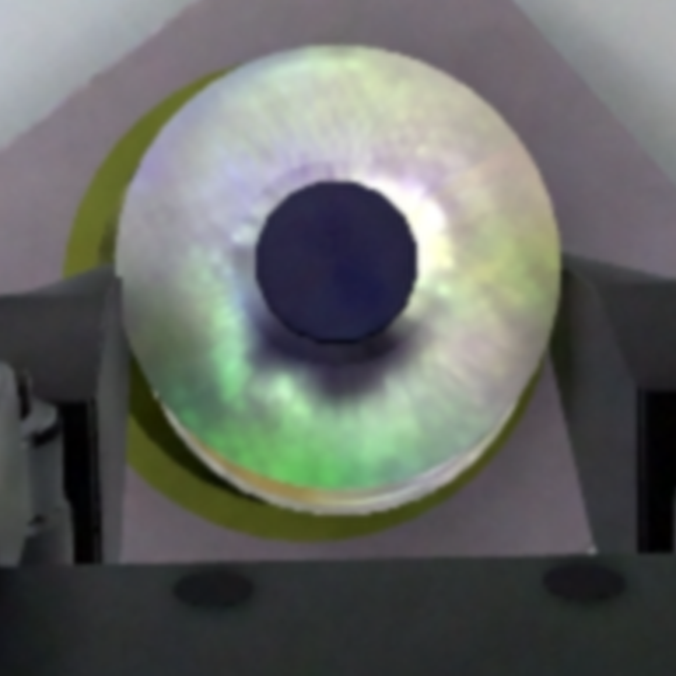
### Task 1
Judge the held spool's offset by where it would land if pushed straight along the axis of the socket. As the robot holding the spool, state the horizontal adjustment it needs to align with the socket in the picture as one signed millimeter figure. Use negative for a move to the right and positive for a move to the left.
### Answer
+2.8 mm
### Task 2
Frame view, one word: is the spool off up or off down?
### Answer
down
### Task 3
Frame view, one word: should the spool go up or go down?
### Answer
up
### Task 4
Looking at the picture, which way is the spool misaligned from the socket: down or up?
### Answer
Down
